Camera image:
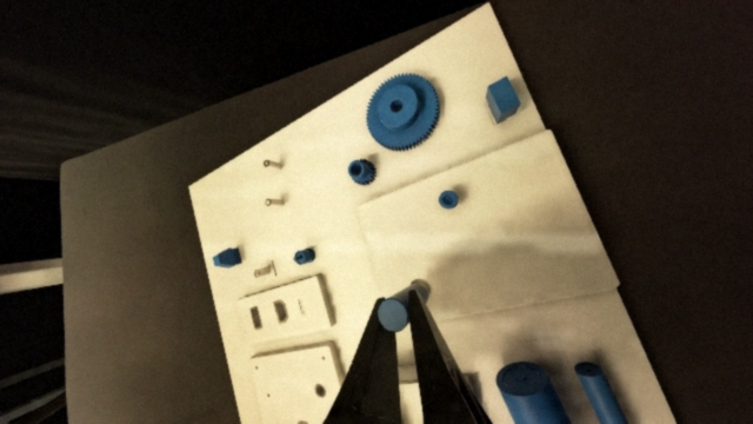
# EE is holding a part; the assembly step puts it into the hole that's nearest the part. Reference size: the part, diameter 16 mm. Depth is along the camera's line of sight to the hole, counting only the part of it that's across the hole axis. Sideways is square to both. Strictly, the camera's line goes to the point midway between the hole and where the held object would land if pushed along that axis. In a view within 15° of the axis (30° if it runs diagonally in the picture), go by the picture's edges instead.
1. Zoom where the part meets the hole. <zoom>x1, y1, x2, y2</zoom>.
<zoom>340, 250, 460, 370</zoom>
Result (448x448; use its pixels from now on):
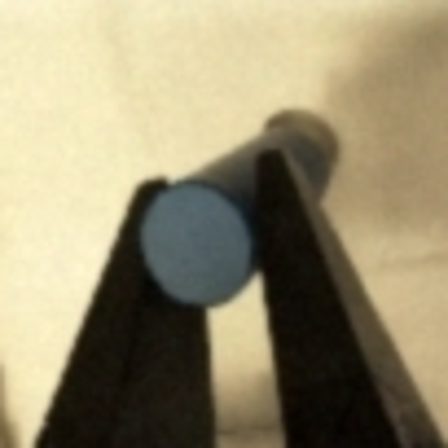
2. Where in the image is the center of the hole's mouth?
[298, 149]
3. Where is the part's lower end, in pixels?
[286, 171]
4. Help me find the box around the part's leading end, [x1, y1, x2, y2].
[244, 126, 329, 216]
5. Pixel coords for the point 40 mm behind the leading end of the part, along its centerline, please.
[217, 226]
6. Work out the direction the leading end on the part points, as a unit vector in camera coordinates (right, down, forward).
[0.41, 0.14, 0.90]
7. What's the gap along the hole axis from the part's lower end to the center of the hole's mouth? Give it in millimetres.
Unclear from this far: about 16 to 37 mm. A closer look would settle it.
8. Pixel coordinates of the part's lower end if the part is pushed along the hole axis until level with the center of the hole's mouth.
[306, 135]
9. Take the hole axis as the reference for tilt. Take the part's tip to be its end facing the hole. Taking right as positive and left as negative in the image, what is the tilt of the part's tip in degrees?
6°
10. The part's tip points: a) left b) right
b
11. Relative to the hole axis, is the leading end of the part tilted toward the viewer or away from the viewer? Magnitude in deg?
away, 5 deg
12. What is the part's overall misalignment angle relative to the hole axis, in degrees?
8 deg
